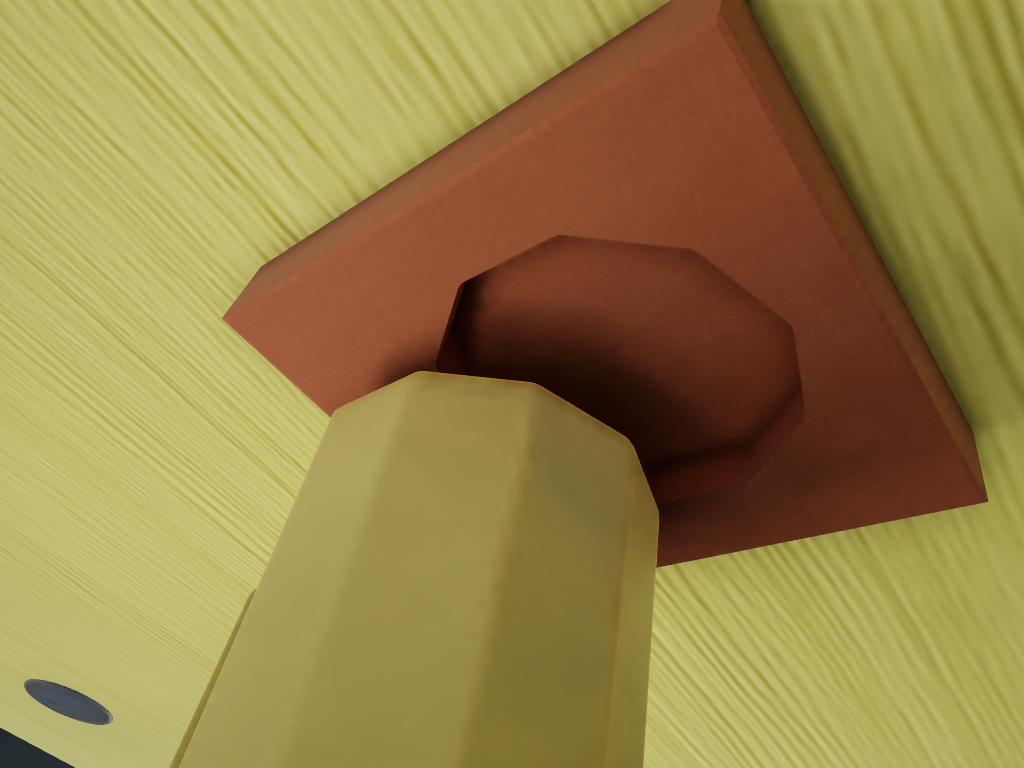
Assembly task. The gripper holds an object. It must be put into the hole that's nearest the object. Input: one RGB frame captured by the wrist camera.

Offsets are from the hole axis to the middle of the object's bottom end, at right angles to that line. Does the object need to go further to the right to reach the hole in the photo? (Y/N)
Y
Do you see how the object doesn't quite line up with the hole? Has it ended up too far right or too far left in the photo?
It's ended up too far left.
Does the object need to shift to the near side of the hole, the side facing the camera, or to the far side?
near
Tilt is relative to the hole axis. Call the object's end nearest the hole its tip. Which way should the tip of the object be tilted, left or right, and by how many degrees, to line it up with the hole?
Right, 3.6 degrees
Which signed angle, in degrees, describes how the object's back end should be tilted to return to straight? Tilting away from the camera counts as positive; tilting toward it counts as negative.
-1.6°
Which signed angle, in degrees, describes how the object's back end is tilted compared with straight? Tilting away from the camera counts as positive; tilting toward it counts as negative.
+1.6°
